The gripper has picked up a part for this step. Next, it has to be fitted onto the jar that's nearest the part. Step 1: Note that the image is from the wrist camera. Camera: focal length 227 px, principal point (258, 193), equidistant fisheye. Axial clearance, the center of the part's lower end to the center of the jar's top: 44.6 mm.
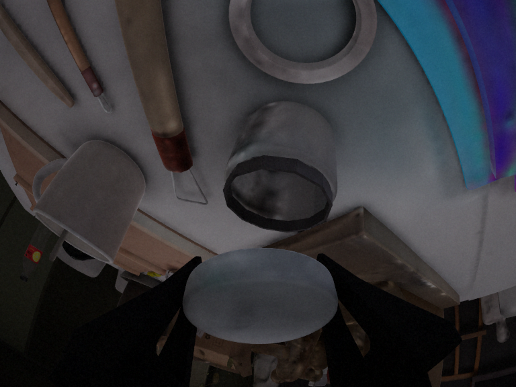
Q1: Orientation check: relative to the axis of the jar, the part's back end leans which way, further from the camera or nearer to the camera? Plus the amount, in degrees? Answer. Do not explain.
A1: 22° nearer
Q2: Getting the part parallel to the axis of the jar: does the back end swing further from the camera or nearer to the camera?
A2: Further
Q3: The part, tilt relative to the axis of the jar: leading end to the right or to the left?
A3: Left
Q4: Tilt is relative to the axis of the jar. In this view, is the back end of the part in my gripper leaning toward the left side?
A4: No
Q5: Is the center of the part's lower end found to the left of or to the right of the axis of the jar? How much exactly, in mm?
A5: 0.6 mm right
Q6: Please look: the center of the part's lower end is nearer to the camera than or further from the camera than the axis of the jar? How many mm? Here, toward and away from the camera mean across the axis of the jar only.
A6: 2.3 mm further
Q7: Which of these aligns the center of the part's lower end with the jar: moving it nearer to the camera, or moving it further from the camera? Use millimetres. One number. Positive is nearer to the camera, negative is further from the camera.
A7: +2.3
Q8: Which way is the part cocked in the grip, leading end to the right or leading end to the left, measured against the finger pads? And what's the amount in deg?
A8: 0°
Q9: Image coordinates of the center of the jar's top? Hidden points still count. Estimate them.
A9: (276, 205)
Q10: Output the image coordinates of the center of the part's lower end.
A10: (260, 297)
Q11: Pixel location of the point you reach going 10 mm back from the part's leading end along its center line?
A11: (260, 318)
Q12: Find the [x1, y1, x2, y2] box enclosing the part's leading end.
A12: [187, 247, 333, 326]
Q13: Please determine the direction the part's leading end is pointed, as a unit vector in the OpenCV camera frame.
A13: [-0.01, -0.54, 0.84]
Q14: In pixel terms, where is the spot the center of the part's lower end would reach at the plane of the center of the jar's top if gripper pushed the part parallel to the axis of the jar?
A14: (277, 208)
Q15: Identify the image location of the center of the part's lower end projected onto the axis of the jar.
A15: (259, 296)
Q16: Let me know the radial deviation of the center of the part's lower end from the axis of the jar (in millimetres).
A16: 2.4
